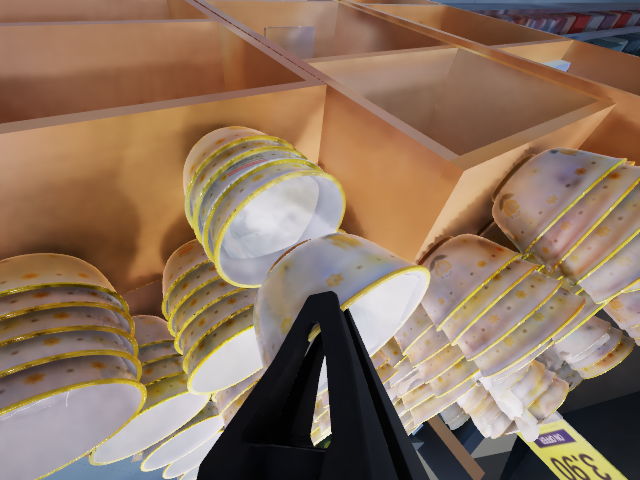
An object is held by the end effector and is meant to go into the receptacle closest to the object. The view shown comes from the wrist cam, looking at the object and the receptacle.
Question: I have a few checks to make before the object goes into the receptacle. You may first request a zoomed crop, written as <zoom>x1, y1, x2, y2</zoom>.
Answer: <zoom>150, 140, 460, 450</zoom>
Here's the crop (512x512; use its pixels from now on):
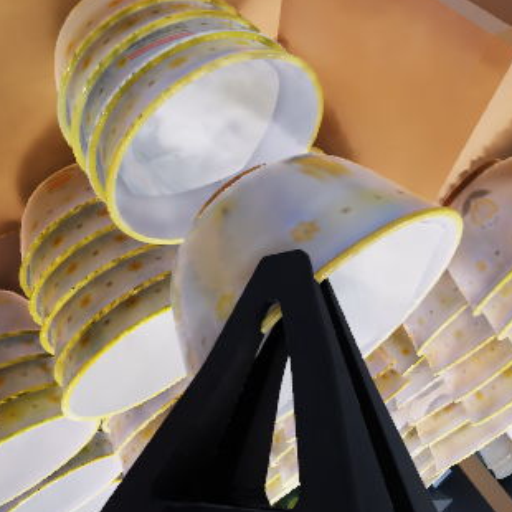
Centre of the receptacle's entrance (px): [227, 159]
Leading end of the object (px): [249, 214]
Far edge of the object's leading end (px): [269, 238]
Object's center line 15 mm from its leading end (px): [268, 237]
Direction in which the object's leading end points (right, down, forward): [-0.57, -0.61, 0.55]
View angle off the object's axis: 58.6°
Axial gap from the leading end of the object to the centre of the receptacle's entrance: 34 mm
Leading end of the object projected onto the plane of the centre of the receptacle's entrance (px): [211, 164]
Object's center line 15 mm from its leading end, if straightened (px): [268, 238]

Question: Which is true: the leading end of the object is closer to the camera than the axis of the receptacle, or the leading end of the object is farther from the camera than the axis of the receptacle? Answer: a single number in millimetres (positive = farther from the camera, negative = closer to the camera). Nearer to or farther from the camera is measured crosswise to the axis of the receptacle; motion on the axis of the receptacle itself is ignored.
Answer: -5

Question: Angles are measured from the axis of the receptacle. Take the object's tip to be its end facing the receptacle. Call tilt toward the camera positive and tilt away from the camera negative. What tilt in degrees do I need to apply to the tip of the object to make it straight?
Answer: +3.3°

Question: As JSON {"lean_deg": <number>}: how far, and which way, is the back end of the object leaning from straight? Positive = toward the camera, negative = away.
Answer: {"lean_deg": 3.3}
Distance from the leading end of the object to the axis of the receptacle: 9 mm
